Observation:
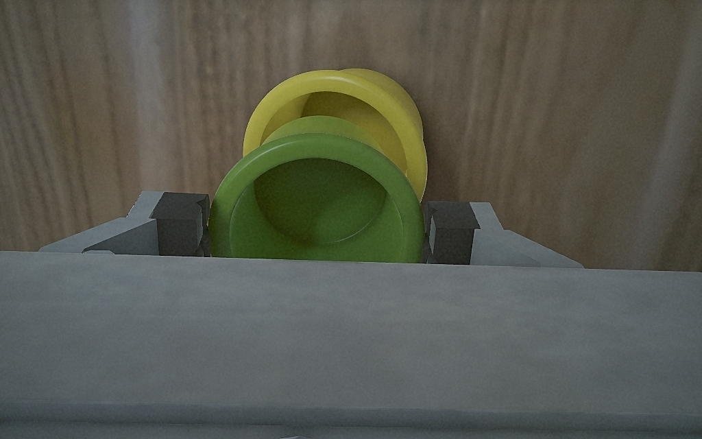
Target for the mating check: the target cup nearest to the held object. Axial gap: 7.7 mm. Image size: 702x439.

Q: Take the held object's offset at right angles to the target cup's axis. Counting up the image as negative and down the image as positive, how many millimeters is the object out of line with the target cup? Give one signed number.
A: +1.8 mm
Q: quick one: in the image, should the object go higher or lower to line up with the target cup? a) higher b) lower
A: a
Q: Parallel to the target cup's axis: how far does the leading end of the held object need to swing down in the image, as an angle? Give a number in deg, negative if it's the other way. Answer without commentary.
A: 1
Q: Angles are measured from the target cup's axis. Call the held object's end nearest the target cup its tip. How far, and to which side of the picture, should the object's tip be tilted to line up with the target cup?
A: 15° to the right
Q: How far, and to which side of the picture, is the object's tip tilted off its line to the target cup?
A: 15° to the left
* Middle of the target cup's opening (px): (330, 167)
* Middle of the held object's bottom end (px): (320, 182)
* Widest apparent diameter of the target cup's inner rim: 155 px
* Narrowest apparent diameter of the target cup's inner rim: 139 px
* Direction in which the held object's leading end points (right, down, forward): [-0.01, -0.42, 0.91]
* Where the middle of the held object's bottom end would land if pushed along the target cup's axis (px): (328, 173)
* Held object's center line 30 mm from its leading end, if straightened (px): (286, 225)
